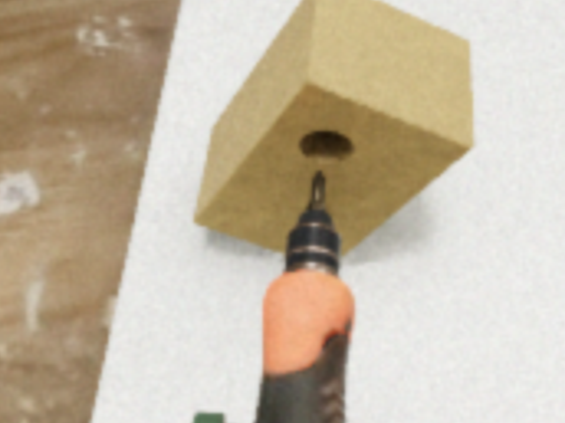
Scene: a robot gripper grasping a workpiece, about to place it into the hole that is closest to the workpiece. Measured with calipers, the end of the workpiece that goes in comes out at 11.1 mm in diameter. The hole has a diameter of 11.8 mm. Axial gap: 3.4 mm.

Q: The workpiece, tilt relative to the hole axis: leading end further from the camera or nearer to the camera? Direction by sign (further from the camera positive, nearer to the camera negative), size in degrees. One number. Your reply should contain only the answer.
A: 4.6
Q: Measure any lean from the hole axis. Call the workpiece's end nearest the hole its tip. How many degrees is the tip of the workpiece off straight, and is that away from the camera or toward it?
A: 4.6°, away from the camera
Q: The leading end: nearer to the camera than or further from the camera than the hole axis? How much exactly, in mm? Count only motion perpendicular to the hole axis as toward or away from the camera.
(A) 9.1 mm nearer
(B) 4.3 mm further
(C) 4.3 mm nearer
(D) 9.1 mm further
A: B
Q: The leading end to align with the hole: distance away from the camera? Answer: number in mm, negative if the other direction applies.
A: -4.3
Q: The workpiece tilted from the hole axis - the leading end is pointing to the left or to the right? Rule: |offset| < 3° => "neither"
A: neither
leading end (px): (319, 171)
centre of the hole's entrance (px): (326, 147)
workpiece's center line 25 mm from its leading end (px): (312, 266)
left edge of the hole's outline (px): (299, 144)
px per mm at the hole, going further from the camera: 2.8
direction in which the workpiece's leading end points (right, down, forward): [0.10, -0.74, 0.67]
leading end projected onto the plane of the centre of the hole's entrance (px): (320, 158)
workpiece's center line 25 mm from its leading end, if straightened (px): (309, 271)
